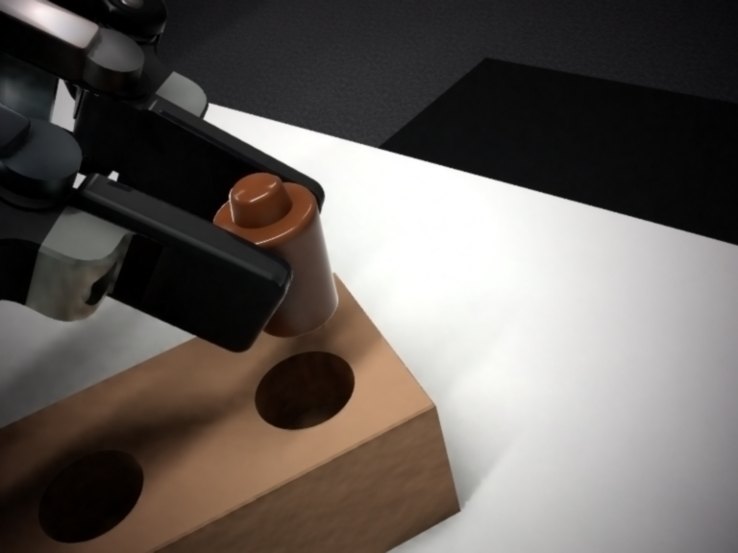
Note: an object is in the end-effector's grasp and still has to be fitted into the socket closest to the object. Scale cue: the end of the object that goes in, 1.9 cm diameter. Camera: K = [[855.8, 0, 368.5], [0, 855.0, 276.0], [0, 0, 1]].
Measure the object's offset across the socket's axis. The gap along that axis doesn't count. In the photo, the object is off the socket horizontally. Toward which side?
The right side

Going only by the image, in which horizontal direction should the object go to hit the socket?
Leftward

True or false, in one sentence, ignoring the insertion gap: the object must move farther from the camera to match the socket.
False, it must not move farther from the camera.
